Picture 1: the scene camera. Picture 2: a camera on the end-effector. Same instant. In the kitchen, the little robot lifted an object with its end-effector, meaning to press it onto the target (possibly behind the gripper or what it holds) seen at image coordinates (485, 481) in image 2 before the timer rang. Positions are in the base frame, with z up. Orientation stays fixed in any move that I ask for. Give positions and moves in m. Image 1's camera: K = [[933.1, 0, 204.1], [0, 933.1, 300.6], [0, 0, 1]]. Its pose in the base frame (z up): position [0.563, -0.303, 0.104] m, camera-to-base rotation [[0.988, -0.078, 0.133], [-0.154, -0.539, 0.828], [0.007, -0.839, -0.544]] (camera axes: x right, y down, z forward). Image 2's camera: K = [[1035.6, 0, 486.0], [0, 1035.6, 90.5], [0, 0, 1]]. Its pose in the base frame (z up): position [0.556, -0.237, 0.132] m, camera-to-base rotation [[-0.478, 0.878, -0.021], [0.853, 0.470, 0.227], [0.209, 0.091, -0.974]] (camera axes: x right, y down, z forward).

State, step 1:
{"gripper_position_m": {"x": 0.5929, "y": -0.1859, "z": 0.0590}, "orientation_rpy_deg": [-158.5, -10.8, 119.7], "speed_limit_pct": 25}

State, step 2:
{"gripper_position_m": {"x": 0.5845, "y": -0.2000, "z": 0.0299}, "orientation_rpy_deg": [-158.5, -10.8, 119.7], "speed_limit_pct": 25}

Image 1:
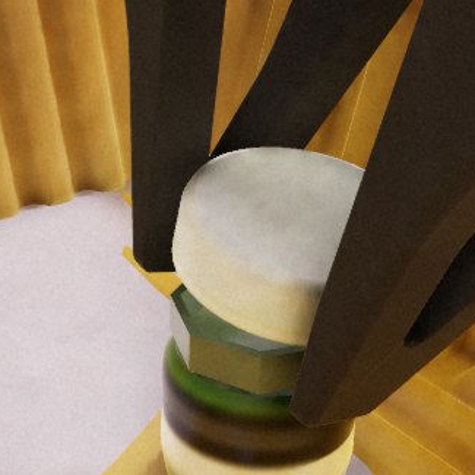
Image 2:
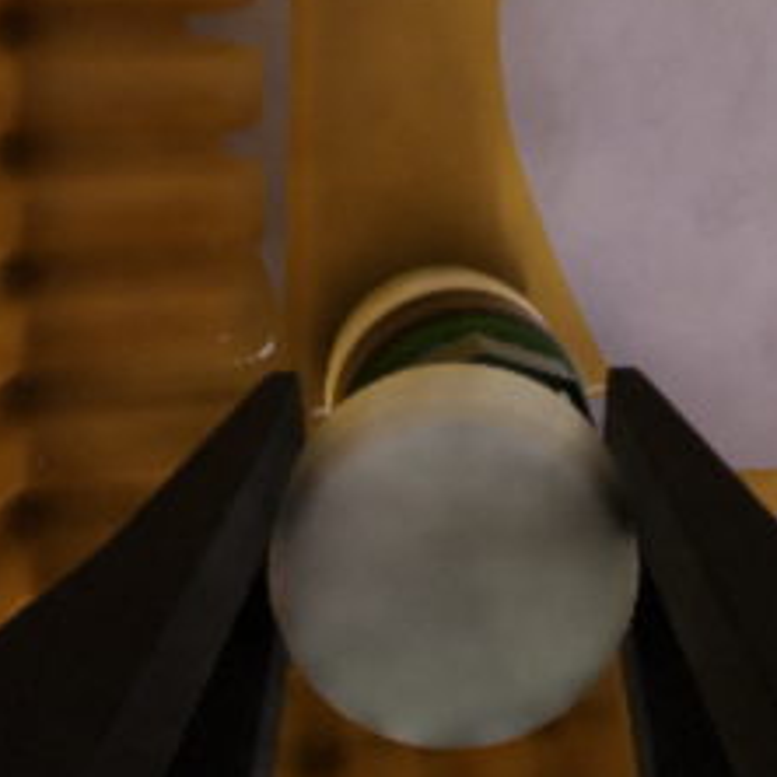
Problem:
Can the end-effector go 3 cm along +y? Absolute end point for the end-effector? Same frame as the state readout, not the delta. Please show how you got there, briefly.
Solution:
Now at {"x": 0.5845, "y": -0.2000, "z": 0.0299}
Move by {"x": 0.0000, "y": 0.0300, "z": 0.0000}
x: 0.5845 + 0.0000 = 0.5845
y: -0.2000 + 0.0300 = -0.1700
z: 0.0299 + 0.0000 = 0.0299
Answer: {"x": 0.5845, "y": -0.1700, "z": 0.0299}
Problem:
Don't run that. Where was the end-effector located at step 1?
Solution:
{"x": 0.5929, "y": -0.1859, "z": 0.0590}
